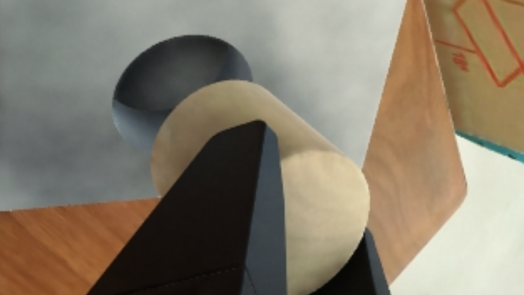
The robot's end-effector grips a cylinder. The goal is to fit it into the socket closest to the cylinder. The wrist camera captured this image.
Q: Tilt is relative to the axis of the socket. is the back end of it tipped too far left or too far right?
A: right
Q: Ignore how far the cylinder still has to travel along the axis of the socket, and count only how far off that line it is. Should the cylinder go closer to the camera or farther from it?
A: Closer
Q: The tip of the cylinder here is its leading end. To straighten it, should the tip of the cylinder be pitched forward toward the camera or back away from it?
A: The tip should be pitched forward toward the camera.
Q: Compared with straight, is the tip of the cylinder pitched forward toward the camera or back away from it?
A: The tip is pitched back away from the camera.
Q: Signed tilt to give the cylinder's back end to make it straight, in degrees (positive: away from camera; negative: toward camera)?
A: +3°
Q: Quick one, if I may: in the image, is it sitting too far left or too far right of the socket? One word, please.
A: right
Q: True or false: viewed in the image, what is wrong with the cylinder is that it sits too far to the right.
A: True
